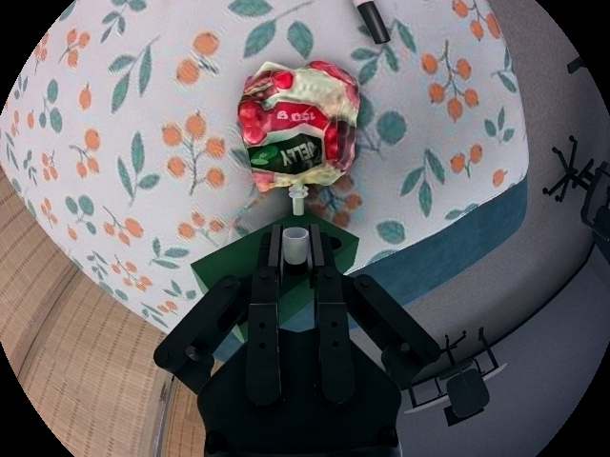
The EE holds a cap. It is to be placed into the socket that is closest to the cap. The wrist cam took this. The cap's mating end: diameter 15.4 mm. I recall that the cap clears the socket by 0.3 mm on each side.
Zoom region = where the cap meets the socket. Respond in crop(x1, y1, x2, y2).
crop(240, 200, 340, 300)
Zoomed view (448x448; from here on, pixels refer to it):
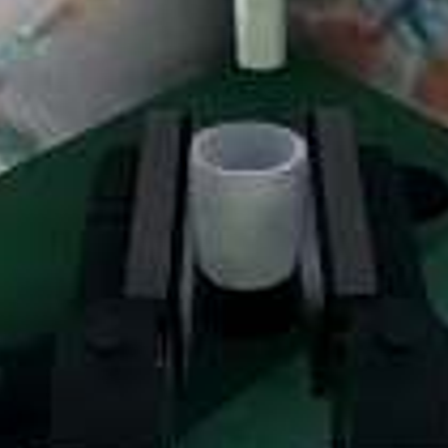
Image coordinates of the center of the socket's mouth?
(248, 301)
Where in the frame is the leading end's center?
(247, 266)
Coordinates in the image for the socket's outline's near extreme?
(248, 339)
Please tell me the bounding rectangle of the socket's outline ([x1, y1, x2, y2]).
[196, 267, 299, 339]
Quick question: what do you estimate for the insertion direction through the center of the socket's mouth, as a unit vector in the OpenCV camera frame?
[-0.03, 0.82, 0.57]
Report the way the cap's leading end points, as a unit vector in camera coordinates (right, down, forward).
[-0.02, 0.89, 0.45]
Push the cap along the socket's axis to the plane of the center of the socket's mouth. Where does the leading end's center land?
(247, 311)
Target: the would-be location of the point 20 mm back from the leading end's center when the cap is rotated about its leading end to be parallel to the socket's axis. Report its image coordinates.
(248, 158)
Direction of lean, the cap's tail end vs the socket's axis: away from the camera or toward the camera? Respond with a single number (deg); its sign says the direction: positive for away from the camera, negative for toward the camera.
+8
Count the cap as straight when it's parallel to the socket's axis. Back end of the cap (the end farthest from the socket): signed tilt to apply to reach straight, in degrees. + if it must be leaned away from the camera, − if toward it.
-8°
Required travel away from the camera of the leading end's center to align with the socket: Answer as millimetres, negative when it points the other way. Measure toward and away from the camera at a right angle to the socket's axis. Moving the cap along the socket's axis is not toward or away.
+2.0
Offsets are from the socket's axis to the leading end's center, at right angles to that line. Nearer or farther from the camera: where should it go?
farther
